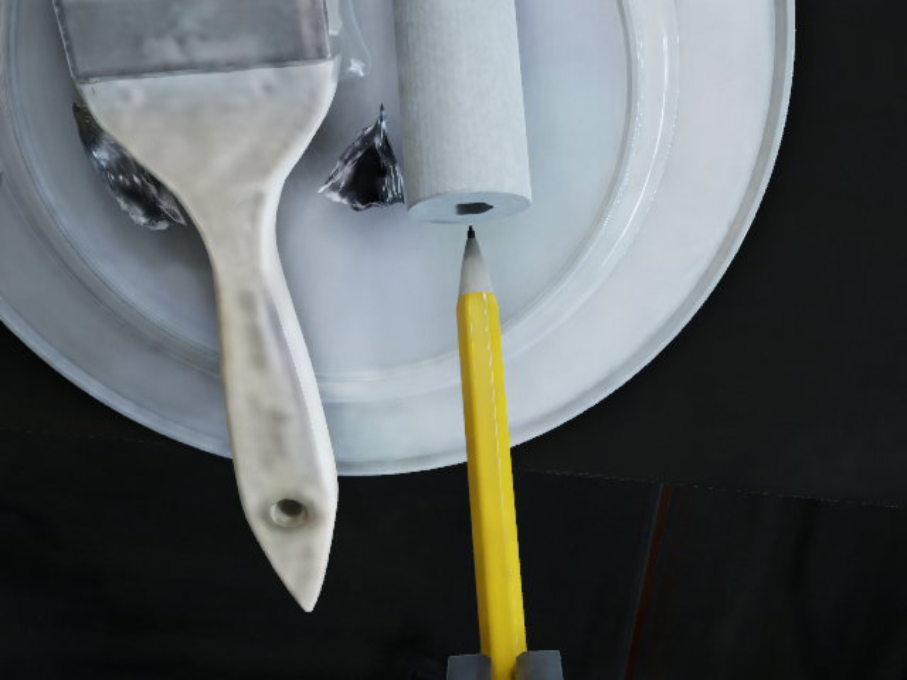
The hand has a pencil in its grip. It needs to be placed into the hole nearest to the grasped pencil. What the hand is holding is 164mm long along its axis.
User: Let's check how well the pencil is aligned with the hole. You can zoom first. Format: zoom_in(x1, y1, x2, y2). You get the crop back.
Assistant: zoom_in(360, 190, 600, 430)
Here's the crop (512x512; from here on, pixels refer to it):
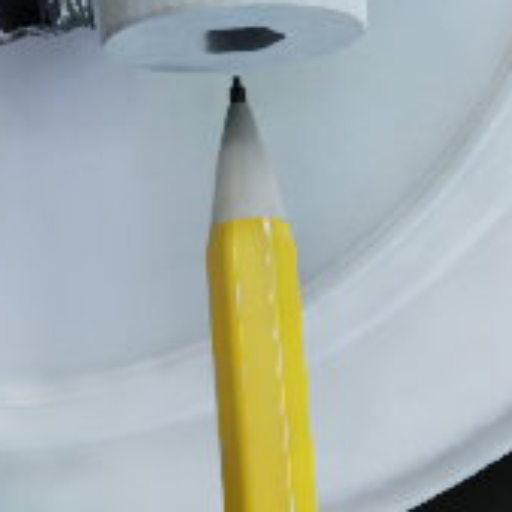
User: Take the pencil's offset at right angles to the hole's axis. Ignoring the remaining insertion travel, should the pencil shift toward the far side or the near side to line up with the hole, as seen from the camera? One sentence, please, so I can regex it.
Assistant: It should shift toward the near side.
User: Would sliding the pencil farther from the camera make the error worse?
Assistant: Yes
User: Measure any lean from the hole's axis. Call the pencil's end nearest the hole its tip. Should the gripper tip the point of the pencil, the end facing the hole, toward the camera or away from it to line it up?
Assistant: Toward the camera
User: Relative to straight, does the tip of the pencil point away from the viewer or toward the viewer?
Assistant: away
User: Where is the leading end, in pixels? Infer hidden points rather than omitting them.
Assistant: (236, 76)
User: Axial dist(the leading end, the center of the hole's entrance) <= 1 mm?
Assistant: yes
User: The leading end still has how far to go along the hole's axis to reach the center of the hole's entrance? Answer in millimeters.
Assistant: 1 mm
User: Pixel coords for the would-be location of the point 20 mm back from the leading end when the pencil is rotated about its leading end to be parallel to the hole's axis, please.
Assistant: (254, 307)
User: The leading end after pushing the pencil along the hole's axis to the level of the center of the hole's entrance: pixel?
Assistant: (235, 68)
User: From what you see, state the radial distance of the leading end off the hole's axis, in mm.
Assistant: 10 mm
